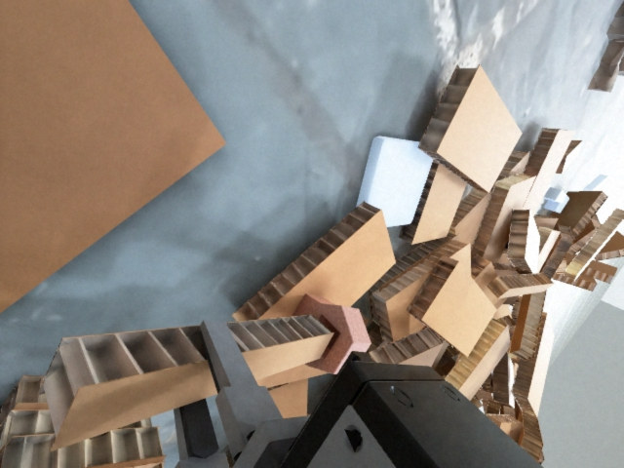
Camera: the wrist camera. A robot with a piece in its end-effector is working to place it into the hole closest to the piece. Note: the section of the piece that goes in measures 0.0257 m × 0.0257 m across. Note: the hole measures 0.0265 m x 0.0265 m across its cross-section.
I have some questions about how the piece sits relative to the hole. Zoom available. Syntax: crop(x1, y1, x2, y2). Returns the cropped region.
crop(190, 260, 370, 440)
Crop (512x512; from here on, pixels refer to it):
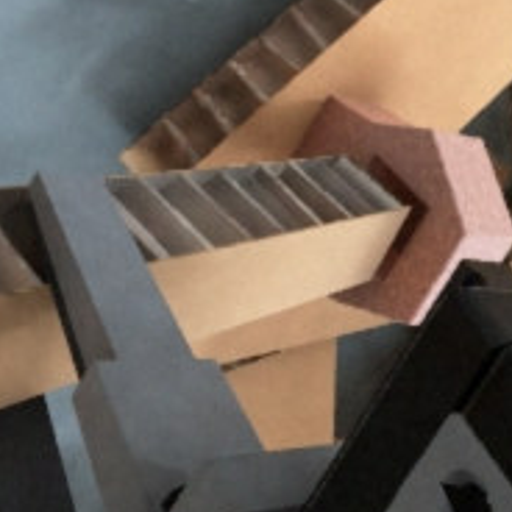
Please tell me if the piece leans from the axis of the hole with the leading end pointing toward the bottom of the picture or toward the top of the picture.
up
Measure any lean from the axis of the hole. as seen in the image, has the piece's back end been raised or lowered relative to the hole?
it's been lowered.
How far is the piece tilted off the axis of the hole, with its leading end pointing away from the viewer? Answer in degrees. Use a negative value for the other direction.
9
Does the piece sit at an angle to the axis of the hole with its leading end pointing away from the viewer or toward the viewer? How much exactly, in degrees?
away, 9°
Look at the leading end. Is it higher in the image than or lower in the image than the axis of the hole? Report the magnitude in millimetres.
0 mm
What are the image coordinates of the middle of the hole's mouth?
[379, 215]
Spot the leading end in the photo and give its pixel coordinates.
[359, 215]
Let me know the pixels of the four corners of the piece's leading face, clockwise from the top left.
[349, 154], [411, 206], [370, 279], [311, 223]
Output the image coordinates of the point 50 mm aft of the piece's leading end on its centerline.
[256, 237]
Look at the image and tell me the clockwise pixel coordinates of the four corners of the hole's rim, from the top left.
[375, 152], [429, 208], [383, 282], [333, 221]
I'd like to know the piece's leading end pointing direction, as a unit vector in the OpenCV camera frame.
[0.54, 0.18, 0.82]
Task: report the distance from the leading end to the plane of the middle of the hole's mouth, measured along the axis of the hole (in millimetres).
5 mm
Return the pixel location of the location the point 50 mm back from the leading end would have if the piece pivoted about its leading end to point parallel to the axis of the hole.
[236, 206]
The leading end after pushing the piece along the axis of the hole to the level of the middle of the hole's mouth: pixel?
[370, 216]
